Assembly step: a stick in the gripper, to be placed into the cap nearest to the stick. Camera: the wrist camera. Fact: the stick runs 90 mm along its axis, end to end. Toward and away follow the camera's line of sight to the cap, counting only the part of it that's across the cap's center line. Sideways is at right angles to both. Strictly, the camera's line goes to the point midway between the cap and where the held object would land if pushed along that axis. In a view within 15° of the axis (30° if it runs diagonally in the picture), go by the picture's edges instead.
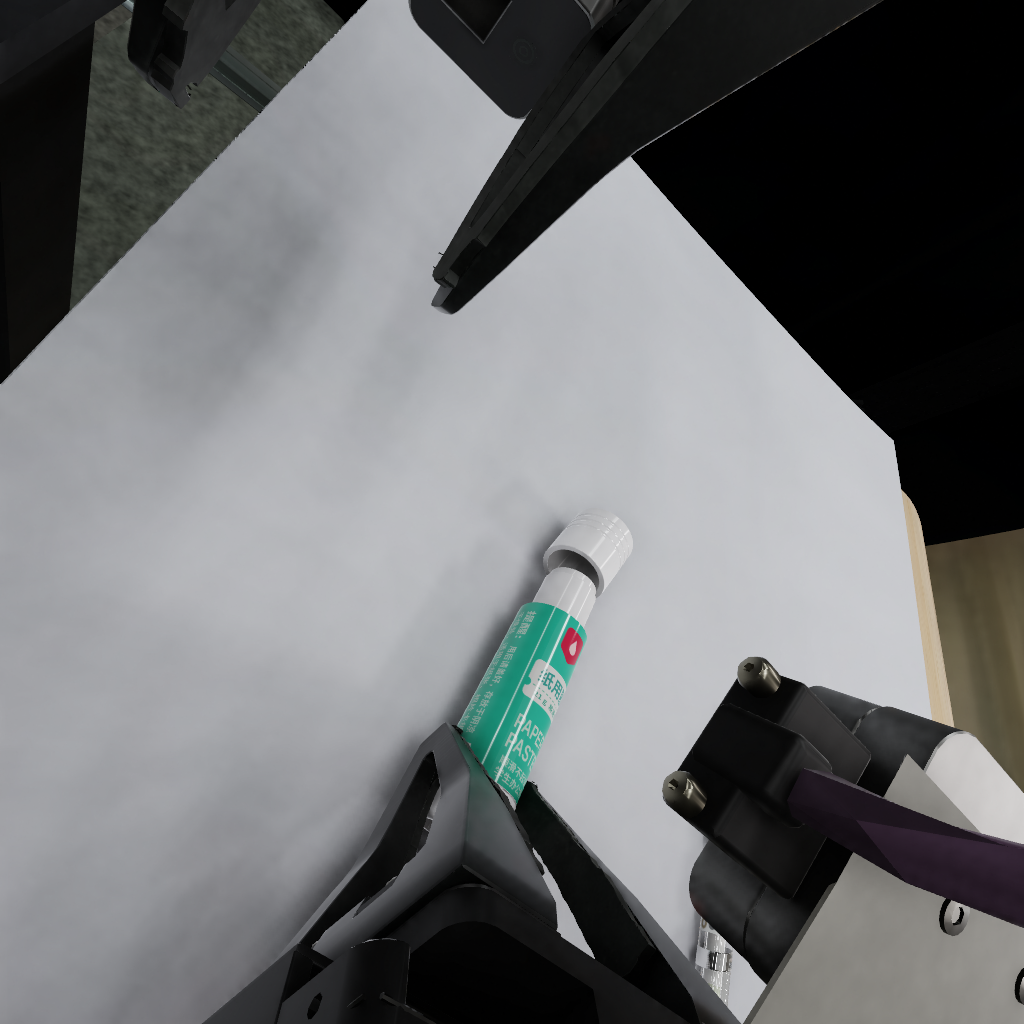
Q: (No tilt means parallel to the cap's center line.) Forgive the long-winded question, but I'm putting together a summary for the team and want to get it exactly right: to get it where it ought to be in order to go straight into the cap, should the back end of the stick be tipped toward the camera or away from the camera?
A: Toward
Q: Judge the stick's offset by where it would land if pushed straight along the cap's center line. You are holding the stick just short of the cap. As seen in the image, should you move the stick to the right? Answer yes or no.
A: No
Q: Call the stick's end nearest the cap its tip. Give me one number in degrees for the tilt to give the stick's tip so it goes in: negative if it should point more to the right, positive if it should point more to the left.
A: -9.9°
